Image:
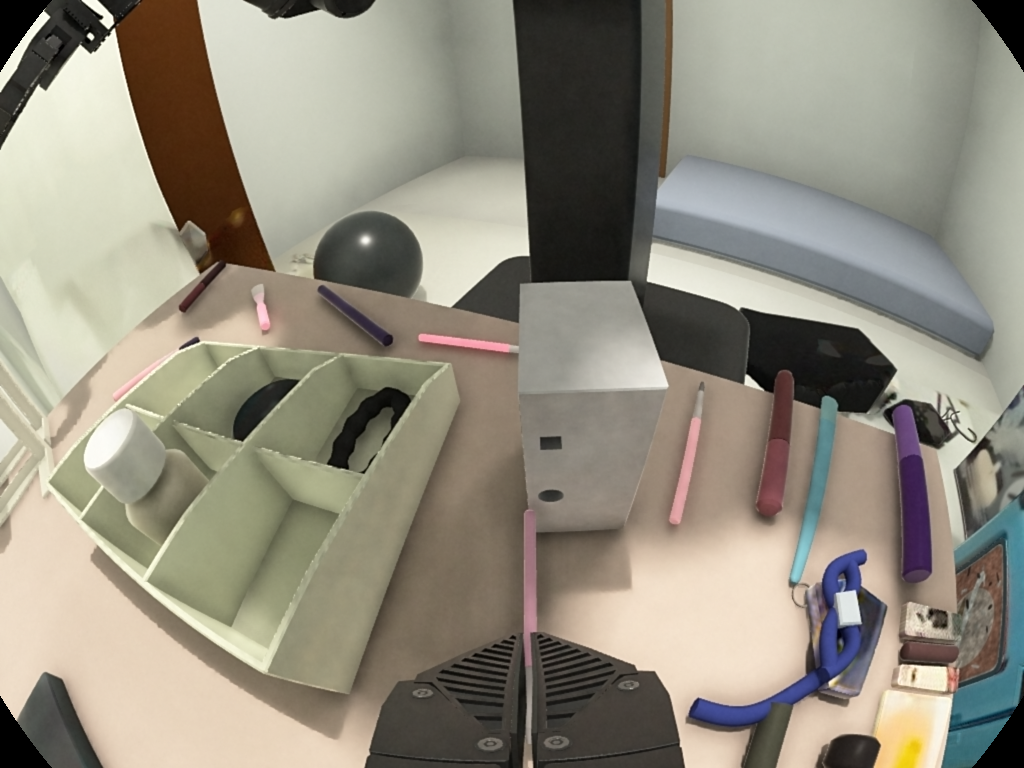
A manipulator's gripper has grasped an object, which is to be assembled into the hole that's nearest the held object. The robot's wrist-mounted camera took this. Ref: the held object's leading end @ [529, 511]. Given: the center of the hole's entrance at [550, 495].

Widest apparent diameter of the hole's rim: 26 px
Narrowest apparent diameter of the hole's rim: 13 px
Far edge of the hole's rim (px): [550, 502]
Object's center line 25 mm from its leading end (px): [530, 569]
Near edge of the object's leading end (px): [529, 508]
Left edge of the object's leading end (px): [524, 511]
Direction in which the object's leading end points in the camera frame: [0.02, -0.72, 0.70]
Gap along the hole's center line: 2 mm
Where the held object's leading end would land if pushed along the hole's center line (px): [529, 506]
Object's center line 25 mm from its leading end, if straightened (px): [529, 569]

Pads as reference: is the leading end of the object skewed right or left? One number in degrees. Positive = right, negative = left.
2

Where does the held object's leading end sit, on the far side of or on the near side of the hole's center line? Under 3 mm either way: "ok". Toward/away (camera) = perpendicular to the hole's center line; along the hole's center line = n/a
Far side

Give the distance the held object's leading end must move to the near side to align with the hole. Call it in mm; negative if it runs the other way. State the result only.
8
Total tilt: 1 degree
